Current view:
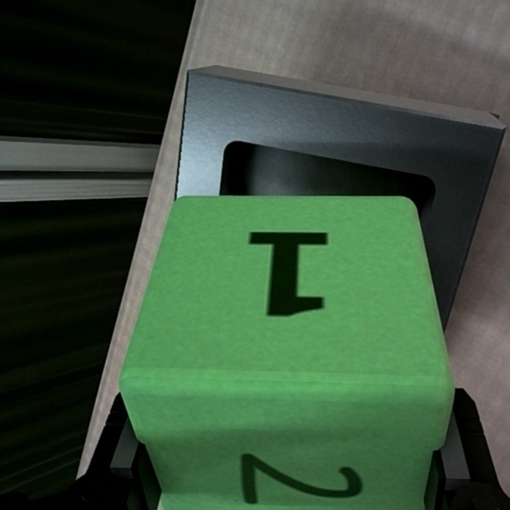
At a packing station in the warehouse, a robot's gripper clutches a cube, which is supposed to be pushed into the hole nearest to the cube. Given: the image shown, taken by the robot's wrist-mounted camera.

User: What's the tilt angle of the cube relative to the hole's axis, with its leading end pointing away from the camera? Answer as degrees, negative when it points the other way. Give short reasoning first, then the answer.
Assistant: If it were straight, the cube would be seen about 24° from end-on
It's seen about 43° from end-on
Its back end leans 43 - 24 = 19° away from the camera, so its leading end points towards the camera
=> -19
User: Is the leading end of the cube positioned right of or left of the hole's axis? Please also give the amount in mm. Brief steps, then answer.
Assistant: Leading end at (295, 279), hole at (313, 257)
Gap along the axis ≈ 19.7 mm
Pushed straight in, it lands at (303, 259)
Its miss has a component of 8.6 px left
Scale that way ≈ 2.76 px/mm
Offset = 8.6 / 2.76 = 3.1 mm
=> Left, 3.1 mm
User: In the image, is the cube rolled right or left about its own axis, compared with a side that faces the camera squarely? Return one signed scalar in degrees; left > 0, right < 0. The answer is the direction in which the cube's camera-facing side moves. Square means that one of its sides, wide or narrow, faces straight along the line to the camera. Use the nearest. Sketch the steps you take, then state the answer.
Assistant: Across its leading end, its midline runs from (189, 277) to (406, 281)
Square to the camera, that would run from (188, 275) to (405, 283)
So it's rolled about 2° left
=> +2
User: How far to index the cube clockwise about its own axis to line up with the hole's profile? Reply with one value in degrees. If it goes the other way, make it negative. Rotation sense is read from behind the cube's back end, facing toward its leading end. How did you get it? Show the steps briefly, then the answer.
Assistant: Across its leading end, its midline runs from (189, 277) to (406, 281)
Matched to the hole, that would run from (188, 266) to (403, 292)
So it's rolled about 9° counterclockwise
=> +9
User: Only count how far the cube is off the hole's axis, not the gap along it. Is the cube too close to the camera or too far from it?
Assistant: Too far
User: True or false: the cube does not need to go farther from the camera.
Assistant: True
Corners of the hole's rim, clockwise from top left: (225, 138), (444, 179), (393, 366), (202, 321)
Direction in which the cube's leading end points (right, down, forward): [0.08, -0.65, 0.75]
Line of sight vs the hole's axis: 21 degrees
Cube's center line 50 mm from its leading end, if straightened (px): (269, 352)
